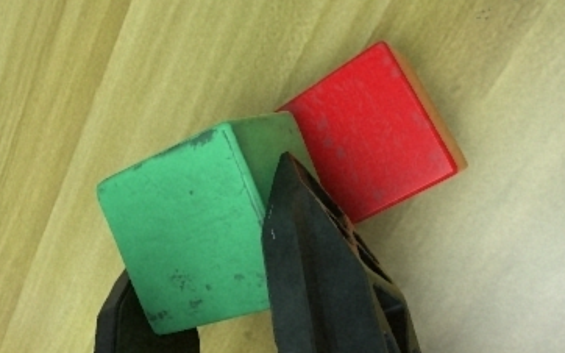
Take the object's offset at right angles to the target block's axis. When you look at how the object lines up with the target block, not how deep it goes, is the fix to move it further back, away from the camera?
No

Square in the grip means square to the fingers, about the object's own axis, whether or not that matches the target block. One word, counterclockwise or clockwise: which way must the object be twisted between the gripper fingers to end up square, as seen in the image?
counterclockwise

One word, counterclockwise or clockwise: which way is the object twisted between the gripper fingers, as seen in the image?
clockwise

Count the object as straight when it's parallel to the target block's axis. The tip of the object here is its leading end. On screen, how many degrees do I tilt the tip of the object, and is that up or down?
6°, down

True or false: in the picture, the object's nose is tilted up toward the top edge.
True

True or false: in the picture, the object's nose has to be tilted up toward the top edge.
False

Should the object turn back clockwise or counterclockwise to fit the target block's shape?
counterclockwise

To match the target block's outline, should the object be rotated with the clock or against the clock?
against

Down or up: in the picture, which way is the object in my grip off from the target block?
down

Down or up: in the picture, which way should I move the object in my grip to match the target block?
up

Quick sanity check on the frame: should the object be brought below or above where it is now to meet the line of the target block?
Above
